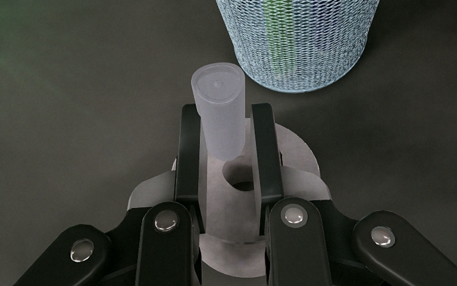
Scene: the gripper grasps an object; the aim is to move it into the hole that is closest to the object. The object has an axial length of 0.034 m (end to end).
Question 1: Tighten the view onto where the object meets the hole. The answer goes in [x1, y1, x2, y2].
[90, 10, 320, 240]
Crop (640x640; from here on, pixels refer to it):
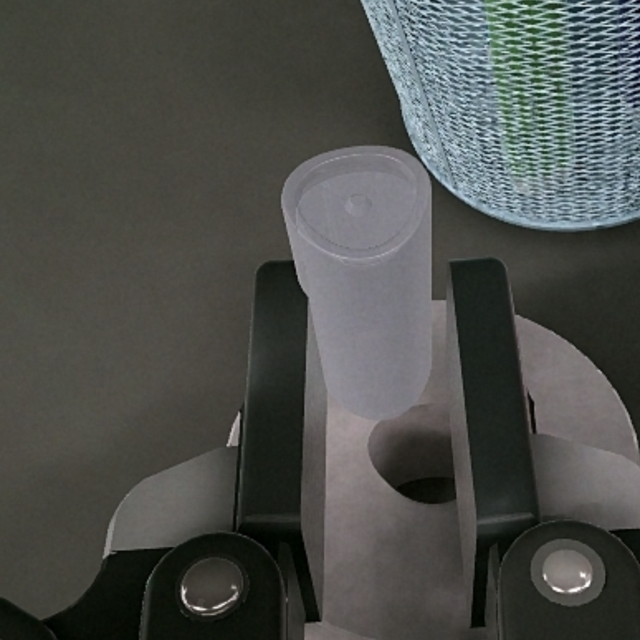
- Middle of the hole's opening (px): (429, 449)
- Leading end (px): (376, 368)
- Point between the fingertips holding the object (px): (373, 308)
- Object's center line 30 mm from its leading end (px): (360, 224)
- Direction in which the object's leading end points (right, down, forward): [0.05, 0.51, 0.86]
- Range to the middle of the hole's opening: 13.5 cm
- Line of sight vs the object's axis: 31°
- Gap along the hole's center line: 16 mm
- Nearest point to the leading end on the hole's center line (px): (426, 380)
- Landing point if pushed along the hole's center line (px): (383, 438)

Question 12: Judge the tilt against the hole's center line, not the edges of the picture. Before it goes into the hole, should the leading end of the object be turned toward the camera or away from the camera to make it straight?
toward

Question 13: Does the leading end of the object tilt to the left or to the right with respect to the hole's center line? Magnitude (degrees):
0°

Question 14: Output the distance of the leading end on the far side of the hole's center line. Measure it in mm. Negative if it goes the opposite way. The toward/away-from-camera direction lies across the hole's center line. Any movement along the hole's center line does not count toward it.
+3

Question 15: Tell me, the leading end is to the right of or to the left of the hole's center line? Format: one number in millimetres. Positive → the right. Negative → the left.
-7
